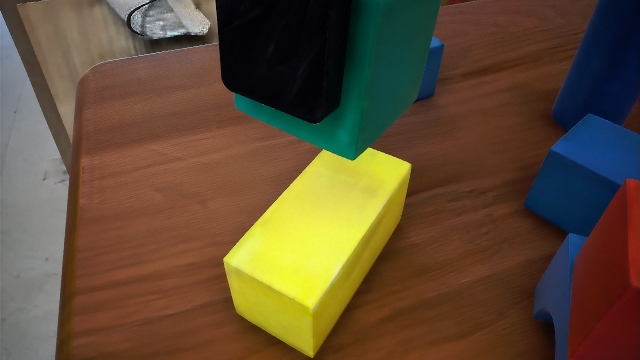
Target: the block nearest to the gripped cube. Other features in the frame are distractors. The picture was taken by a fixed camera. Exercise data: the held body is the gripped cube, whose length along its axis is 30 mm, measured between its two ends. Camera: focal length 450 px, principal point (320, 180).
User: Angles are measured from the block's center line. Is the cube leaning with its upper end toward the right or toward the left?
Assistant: Its upper end is leaning toward the right.
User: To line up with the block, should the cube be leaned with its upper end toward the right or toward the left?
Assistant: Its upper end should be leaned toward the left.
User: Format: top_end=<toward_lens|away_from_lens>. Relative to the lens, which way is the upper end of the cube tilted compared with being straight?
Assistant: top_end=away_from_lens
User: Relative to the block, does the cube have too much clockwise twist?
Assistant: Yes.
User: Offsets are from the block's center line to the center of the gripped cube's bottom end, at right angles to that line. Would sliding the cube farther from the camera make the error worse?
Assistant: No
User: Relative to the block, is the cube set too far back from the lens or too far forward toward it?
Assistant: Too far forward toward the lens, 7 mm.
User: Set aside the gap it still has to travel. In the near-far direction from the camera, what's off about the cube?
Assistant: It's too near the camera.
